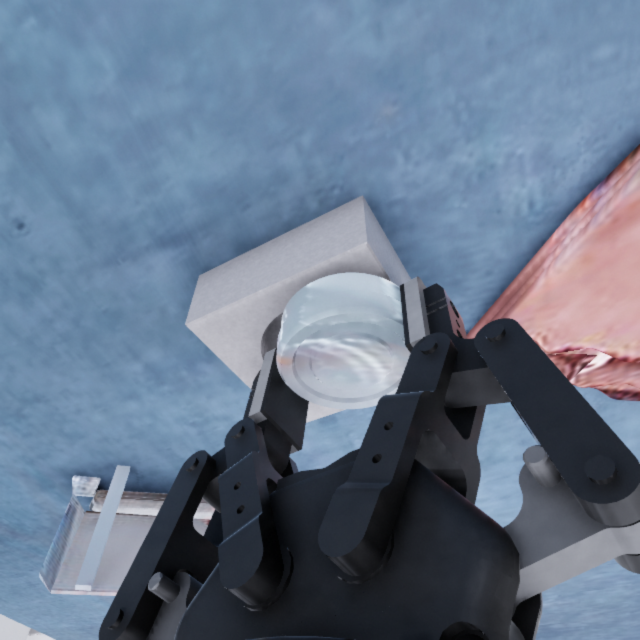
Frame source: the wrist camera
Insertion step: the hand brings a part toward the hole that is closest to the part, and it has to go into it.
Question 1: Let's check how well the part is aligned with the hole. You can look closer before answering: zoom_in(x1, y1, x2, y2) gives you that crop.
zoom_in(180, 120, 530, 470)
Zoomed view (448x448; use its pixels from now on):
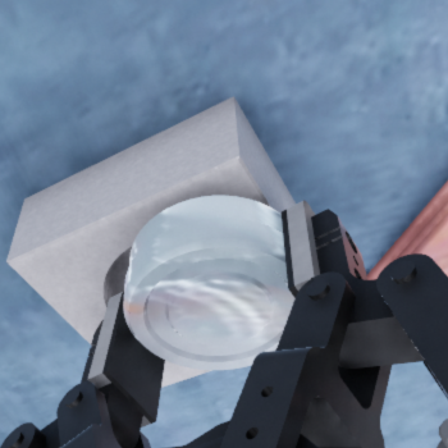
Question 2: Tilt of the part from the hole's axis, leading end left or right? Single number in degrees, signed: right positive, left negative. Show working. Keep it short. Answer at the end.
Leading end at (215, 258)
20 mm back along its center line: (219, 309)
If it were straight, that would be at (217, 308)
The difference has a component of 1.9 px right
At about 3.64 px/mm, that's 1.9 / 3.64 = 0.5 mm
Its rear end leans asin(0.5 / 20) = 1° that way, so its leading end points left
=> -1
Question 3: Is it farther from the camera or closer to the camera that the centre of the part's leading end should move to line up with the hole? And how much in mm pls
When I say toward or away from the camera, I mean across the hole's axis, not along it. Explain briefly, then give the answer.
Leading end at (215, 258), hole at (187, 295)
Gap along the axis ≈ 2.2 mm
Pushed straight in, it lands at (215, 254)
Its miss has a component of 41.0 px closer to the camera
Scale that way ≈ 2.31 px/mm
Offset = 41.0 / 2.31 = 17.7 mm
=> 17.7 mm farther
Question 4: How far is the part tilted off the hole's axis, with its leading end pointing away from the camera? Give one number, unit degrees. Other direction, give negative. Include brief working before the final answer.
If it were straight, the part would be seen about 43° from end-on
It's seen about 44° from end-on
Its rear end leans 44 - 43 = 1° farther from the camera, so its leading end points closer to the camera
=> -1
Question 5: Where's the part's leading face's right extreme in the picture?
(300, 255)
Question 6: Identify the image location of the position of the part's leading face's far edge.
(215, 315)
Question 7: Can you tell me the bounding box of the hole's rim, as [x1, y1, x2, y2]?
[103, 231, 272, 349]
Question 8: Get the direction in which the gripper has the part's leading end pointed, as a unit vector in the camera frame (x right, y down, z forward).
[-0.02, -0.69, 0.73]
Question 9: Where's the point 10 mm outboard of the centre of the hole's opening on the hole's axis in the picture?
(187, 319)
